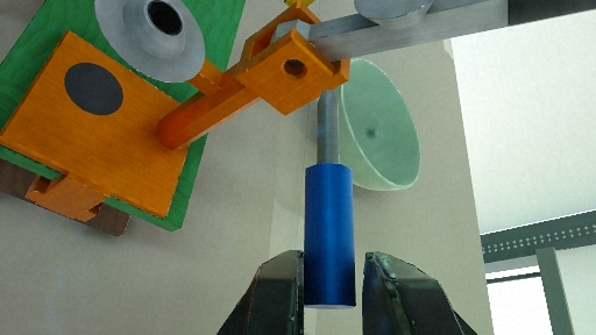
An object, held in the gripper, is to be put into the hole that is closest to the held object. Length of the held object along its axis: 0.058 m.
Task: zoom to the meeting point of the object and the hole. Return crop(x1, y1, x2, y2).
crop(230, 30, 410, 210)
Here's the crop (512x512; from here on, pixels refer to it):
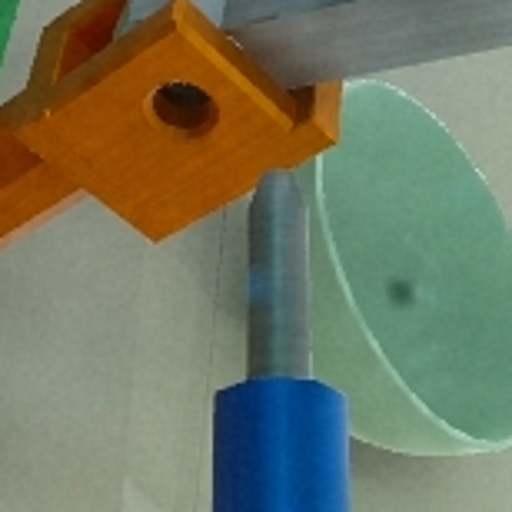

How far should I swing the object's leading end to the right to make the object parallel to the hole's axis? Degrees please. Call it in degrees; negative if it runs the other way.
6

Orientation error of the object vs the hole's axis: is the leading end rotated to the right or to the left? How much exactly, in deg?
Left, 6°

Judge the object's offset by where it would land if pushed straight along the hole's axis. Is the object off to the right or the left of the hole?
It's off to the right.

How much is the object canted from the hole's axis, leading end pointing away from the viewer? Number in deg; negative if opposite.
-10

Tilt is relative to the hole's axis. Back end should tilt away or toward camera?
toward

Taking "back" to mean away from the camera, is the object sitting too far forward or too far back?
too far forward

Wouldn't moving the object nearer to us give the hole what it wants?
No
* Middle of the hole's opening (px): (181, 110)
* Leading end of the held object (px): (277, 177)
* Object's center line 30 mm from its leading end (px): (279, 458)
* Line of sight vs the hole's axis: 45°
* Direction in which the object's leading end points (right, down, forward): [0.02, -0.92, 0.39]
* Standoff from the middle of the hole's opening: 10.6 mm
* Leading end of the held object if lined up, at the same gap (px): (168, 183)
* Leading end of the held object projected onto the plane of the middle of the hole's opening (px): (286, 102)
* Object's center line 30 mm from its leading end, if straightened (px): (248, 432)
